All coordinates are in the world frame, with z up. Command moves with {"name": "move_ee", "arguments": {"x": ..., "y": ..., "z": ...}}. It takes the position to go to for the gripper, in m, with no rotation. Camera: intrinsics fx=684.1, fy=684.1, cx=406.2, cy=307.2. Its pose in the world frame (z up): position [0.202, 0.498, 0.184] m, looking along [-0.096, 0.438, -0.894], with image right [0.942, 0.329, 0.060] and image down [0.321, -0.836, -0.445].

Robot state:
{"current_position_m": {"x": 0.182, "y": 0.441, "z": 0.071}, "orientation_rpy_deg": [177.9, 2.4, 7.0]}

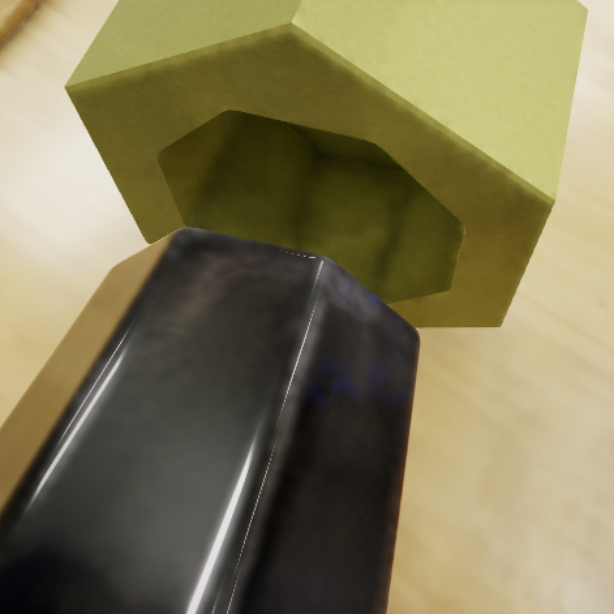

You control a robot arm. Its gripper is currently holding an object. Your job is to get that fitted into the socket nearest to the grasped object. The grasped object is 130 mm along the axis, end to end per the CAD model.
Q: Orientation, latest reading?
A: [177.9, 2.4, 7.0]

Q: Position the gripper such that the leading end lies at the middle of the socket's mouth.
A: {"name": "move_ee", "arguments": {"x": 0.179, "y": 0.466, "z": 0.065}}
